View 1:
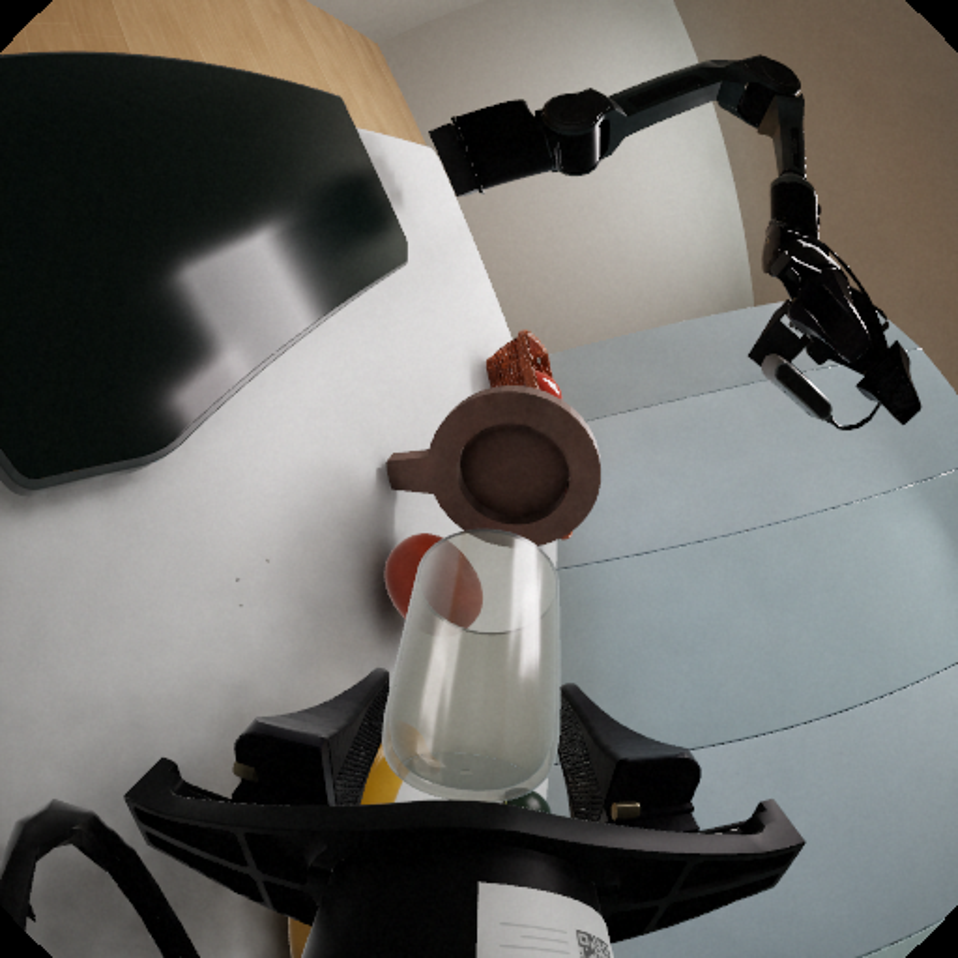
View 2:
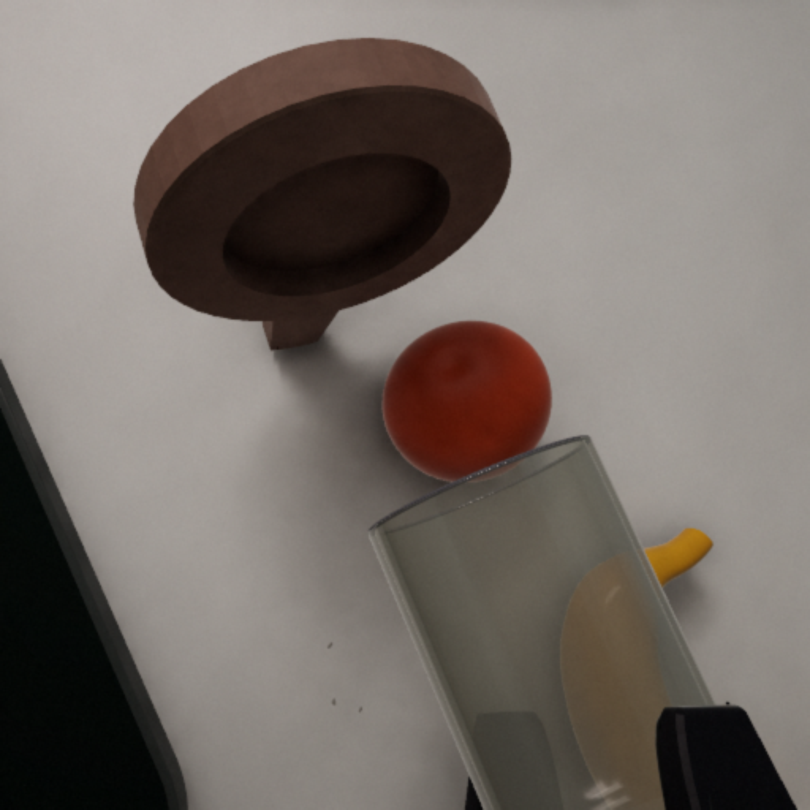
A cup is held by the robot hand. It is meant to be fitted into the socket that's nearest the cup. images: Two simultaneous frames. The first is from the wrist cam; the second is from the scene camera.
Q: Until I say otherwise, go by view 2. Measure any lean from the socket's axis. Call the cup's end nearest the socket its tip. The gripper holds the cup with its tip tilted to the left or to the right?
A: The tip is tilted to the left.
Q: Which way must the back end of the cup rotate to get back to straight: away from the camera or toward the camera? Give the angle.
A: Away from the camera, 5°
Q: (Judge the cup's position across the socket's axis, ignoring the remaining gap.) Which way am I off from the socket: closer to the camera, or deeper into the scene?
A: Deeper into the scene.
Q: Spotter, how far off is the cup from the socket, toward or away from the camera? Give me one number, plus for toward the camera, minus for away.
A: -8.8 mm
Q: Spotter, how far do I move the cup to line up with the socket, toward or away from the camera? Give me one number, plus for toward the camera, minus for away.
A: +8.8 mm
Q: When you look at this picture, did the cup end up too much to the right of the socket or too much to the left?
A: right
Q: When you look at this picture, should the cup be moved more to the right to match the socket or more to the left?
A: left
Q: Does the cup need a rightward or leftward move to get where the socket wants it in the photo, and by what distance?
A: Leftward, 12.5 mm
